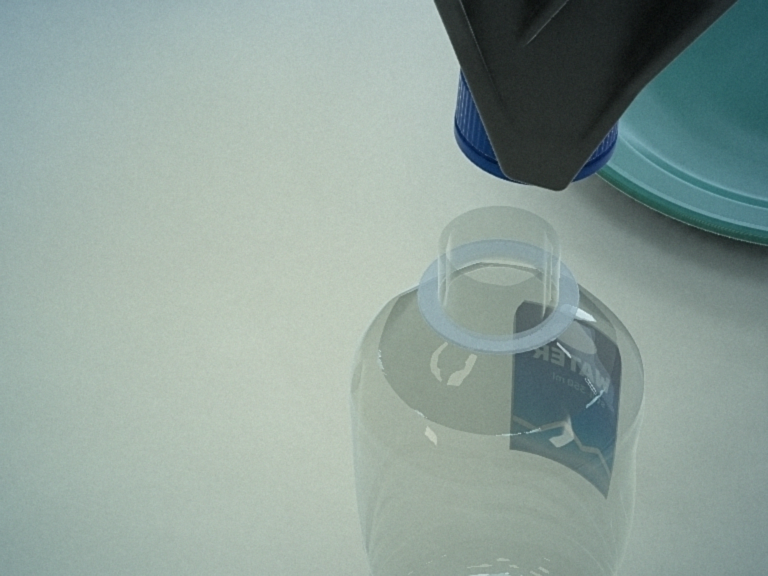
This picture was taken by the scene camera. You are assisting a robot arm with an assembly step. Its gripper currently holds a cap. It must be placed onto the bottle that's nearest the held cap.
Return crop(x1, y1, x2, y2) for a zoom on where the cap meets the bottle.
crop(350, 10, 660, 320)
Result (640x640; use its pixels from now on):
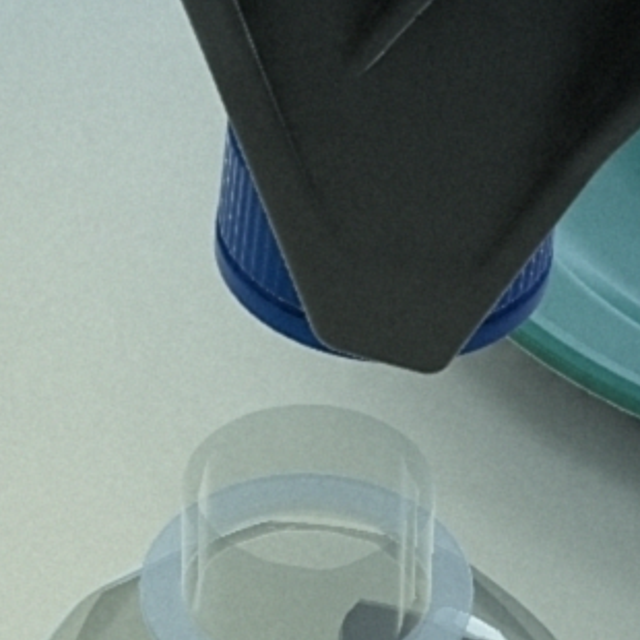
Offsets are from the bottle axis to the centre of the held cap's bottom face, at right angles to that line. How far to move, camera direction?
0.8 mm toward the camera.
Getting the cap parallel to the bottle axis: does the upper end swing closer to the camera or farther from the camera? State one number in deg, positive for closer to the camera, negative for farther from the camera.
1
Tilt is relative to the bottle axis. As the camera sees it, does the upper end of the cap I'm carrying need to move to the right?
No
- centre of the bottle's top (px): [308, 488]
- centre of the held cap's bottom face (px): [381, 255]
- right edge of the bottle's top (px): [436, 491]
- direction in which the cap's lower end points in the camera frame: [-0.04, 0.72, 0.69]
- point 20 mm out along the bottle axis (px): [311, 327]
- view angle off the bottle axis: 47°
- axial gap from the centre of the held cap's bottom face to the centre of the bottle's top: 28.0 mm
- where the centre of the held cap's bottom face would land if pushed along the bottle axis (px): [374, 484]
